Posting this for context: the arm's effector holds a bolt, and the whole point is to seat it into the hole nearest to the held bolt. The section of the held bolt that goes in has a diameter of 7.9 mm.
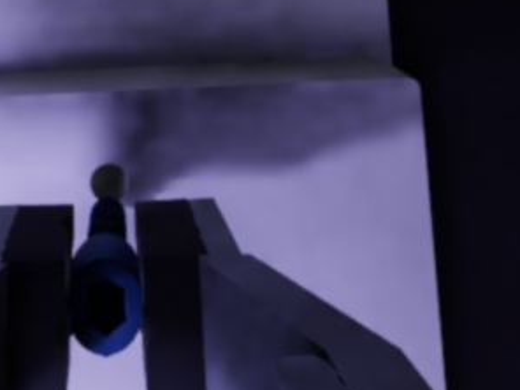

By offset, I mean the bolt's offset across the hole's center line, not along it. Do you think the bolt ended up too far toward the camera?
No

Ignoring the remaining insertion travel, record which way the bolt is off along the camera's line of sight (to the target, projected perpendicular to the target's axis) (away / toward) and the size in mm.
Away, 3 mm

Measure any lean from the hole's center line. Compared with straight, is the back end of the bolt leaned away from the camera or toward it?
Toward the camera

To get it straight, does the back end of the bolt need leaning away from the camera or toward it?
Away from the camera
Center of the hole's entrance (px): [109, 183]
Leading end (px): [107, 216]
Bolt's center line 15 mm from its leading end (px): [106, 256]
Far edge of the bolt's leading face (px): [106, 238]
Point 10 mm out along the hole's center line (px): [108, 216]
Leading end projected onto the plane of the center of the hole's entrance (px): [108, 198]
